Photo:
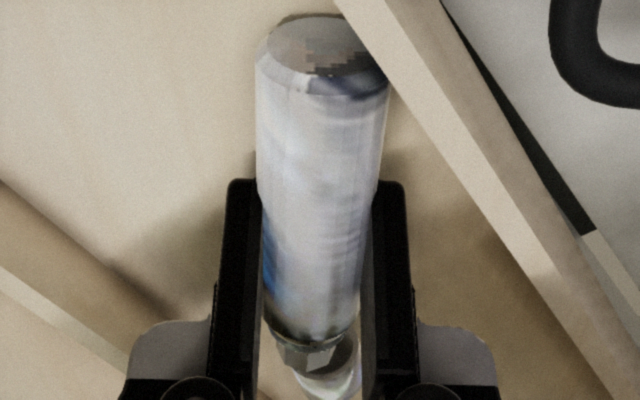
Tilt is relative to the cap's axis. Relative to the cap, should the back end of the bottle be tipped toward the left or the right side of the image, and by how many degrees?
Toward the left side, 14.8 degrees

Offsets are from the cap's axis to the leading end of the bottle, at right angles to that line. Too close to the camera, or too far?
Too close.

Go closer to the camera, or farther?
Farther.

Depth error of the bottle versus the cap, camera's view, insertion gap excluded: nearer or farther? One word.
nearer

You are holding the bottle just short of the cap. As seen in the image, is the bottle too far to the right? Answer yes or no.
No

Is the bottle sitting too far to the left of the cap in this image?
Yes

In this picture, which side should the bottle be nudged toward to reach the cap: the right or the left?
It should be nudged toward the right.
